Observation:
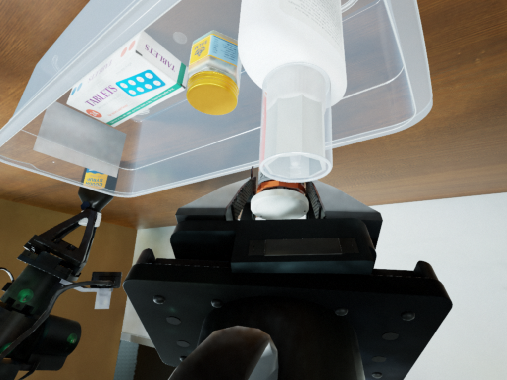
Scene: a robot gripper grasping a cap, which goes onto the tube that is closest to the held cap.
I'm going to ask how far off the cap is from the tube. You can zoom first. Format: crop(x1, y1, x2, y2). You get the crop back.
crop(220, 160, 320, 260)
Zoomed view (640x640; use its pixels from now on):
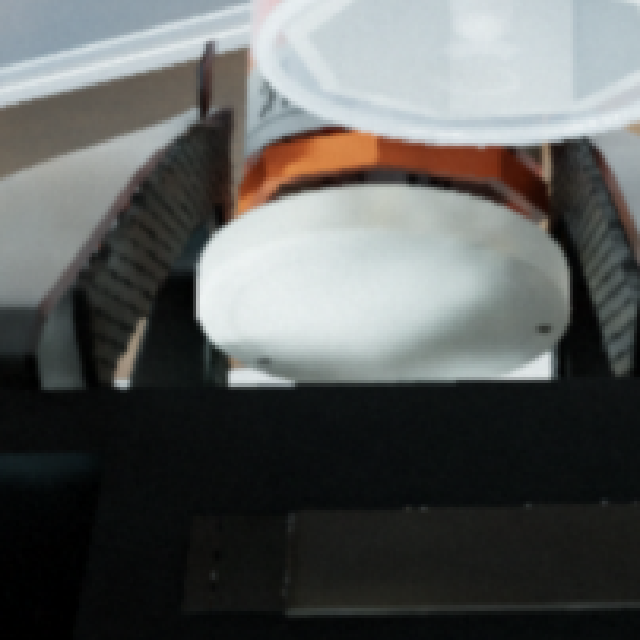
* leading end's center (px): (382, 273)
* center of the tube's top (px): (390, 217)
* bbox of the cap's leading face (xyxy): [198, 181, 568, 350]
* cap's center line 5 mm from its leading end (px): (381, 322)
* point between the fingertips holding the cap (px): (388, 148)
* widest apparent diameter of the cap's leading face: 369 px
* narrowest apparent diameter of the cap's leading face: 169 px
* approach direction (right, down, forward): [0.06, -0.94, 0.33]
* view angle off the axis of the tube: 71°
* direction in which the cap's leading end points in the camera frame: [0.05, -0.87, 0.49]
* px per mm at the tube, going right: 10.9
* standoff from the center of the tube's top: 4.8 mm
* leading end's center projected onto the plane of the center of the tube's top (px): (383, 224)
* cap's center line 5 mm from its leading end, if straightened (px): (380, 325)
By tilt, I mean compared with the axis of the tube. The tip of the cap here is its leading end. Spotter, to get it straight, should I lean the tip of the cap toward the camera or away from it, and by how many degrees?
Toward the camera, 10°
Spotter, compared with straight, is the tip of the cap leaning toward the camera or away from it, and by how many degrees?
Away from the camera, 10°
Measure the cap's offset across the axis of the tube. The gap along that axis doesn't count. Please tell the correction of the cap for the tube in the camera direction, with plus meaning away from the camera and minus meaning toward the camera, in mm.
-2.2 mm
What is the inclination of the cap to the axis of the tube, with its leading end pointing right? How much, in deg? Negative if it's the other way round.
-1
